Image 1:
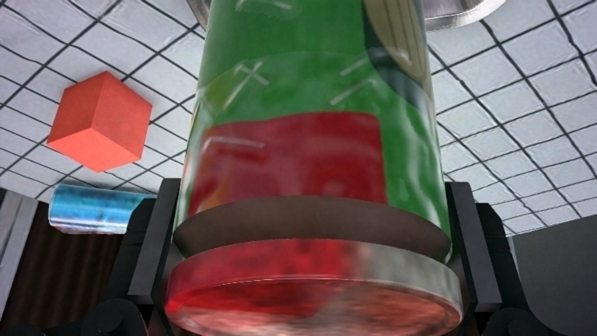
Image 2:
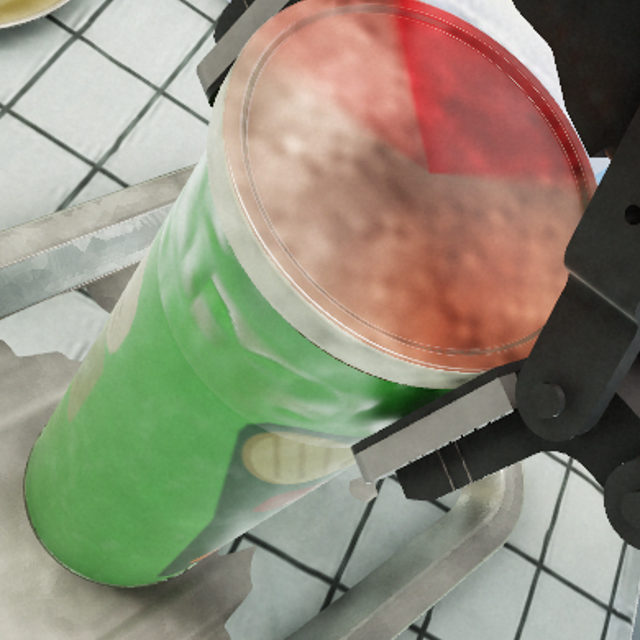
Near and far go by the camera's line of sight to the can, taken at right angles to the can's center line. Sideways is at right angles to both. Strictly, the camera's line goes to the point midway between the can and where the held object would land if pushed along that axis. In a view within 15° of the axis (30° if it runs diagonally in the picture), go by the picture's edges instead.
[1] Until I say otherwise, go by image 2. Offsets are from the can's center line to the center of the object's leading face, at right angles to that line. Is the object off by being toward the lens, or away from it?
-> Toward the lens, 3.5 mm.
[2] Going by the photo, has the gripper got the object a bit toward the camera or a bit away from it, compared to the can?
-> A bit toward the camera, 3.5 mm.
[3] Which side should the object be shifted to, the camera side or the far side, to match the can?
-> The far side, 3.5 mm.
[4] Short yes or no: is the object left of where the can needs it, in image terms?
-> Yes
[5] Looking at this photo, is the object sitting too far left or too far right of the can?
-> It's sitting too far left.
